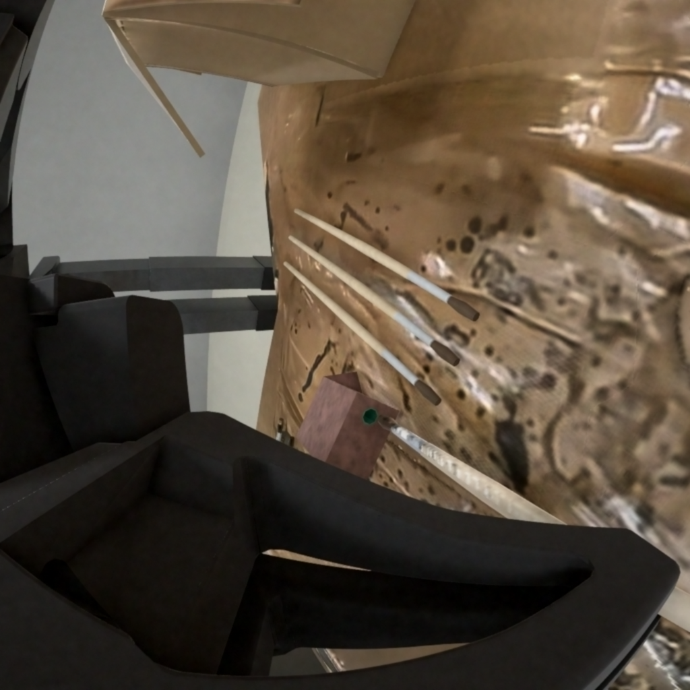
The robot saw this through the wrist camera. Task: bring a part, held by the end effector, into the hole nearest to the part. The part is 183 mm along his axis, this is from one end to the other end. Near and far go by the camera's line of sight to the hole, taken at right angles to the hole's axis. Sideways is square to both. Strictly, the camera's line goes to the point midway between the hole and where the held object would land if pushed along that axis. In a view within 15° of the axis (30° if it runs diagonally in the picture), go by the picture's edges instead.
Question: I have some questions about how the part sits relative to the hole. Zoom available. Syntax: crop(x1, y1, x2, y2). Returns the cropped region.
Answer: crop(330, 370, 430, 470)
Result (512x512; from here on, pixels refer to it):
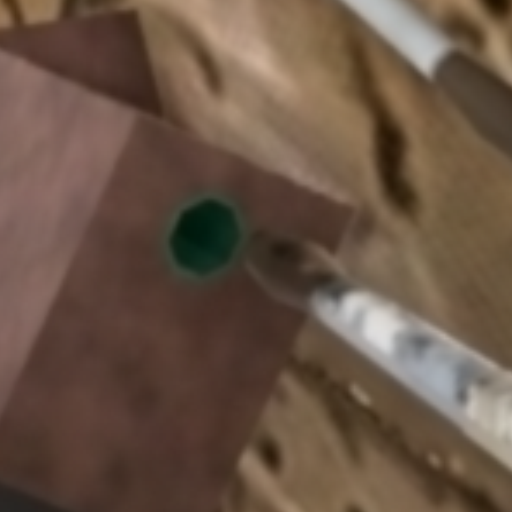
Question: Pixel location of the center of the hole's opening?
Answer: (205,237)
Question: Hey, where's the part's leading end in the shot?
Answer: (266,250)
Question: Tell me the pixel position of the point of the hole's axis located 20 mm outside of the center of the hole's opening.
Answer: (314,298)
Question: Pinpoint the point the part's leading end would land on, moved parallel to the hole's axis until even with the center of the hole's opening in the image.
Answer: (214,223)
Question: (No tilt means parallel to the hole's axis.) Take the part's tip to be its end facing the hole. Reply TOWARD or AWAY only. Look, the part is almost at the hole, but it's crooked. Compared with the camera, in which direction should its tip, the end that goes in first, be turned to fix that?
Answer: TOWARD
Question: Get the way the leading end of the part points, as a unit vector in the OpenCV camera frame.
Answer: [-0.23, -0.03, 0.97]
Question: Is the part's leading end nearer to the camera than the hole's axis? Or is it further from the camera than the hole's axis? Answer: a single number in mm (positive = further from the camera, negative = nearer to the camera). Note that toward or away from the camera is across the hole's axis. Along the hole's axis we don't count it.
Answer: 0.1
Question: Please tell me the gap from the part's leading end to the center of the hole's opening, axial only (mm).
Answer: 9.9 mm
